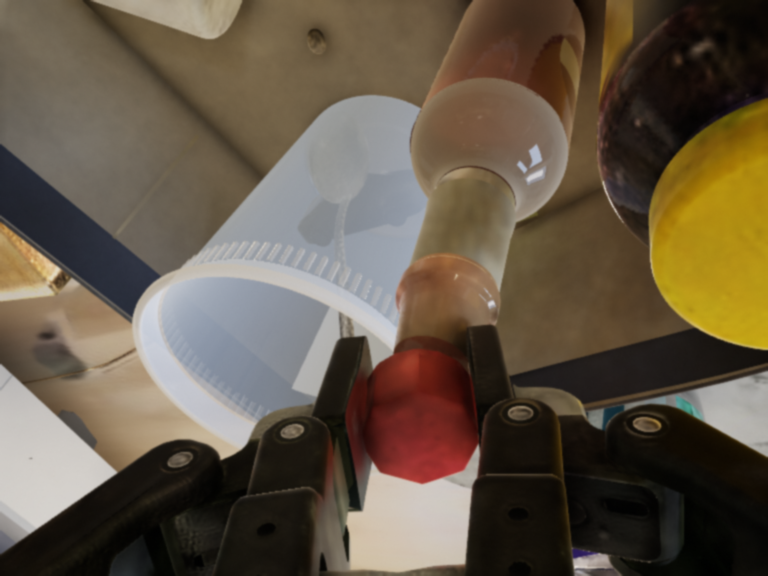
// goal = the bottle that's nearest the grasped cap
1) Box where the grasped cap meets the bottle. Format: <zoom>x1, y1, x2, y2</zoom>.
<zoom>330, 300, 520, 490</zoom>
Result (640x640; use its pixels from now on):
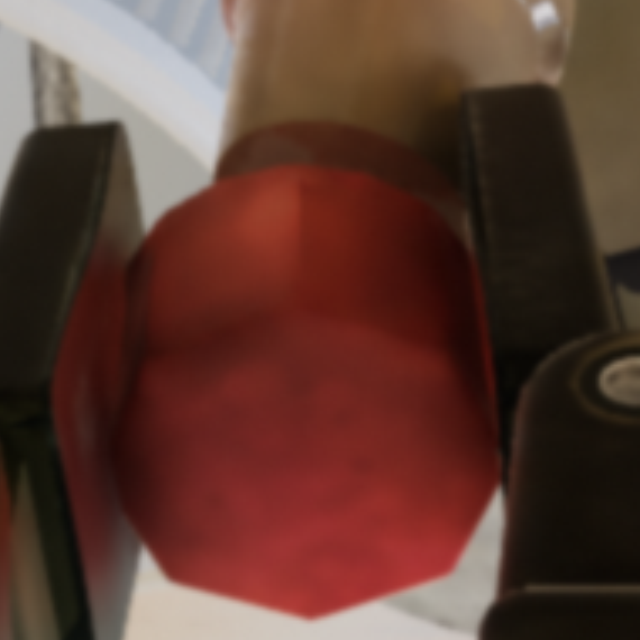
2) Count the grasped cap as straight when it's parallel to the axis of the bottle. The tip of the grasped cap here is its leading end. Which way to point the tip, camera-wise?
Toward the camera.
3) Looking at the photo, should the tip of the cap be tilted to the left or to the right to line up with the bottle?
To the right.
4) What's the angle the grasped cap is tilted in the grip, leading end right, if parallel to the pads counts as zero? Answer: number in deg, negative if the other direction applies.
-0.2
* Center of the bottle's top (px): (340,211)
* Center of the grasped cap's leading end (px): (302,318)
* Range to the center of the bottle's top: 15.9 cm
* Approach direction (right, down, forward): [0.26, -0.68, 0.68]
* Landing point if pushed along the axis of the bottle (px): (333,207)
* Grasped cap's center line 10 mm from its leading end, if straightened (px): (266,444)
